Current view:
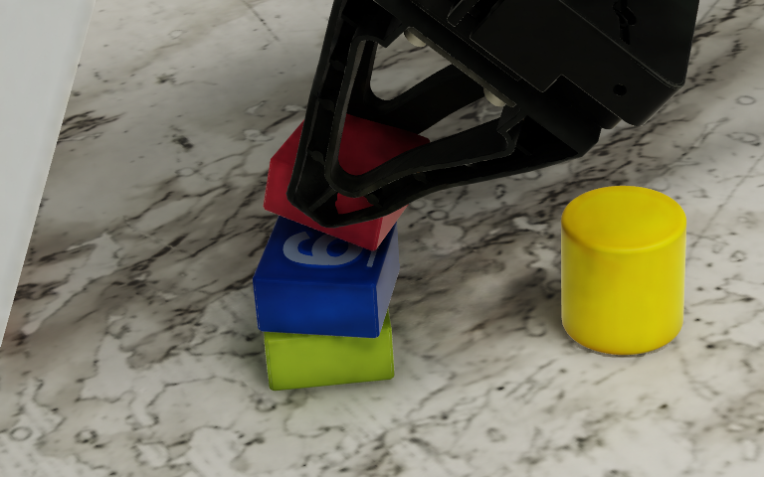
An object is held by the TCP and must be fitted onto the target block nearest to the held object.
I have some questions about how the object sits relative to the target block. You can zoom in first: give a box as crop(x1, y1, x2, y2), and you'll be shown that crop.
crop(170, 30, 500, 360)
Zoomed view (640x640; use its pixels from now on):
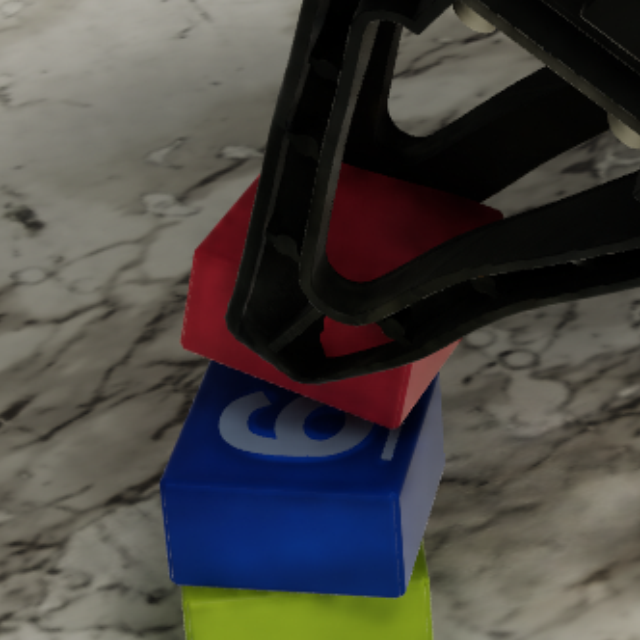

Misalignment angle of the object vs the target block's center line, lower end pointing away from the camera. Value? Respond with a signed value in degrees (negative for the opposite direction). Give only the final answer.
6

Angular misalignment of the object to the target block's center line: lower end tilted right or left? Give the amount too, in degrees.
Left, 12 degrees

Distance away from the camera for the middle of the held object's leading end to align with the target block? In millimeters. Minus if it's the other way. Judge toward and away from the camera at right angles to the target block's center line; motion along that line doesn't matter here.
-12.7

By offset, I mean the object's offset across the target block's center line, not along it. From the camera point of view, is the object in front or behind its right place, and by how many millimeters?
Behind, 12.7 mm

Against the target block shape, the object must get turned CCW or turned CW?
CCW

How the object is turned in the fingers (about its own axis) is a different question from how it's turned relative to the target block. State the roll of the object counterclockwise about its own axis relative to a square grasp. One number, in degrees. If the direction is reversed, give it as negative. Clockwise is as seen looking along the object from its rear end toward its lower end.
-10
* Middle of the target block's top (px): [301, 421]
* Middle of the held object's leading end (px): [334, 328]
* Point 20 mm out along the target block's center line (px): [289, 280]
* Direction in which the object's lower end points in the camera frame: [-0.16, 0.78, 0.61]
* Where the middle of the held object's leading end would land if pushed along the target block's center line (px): [336, 363]
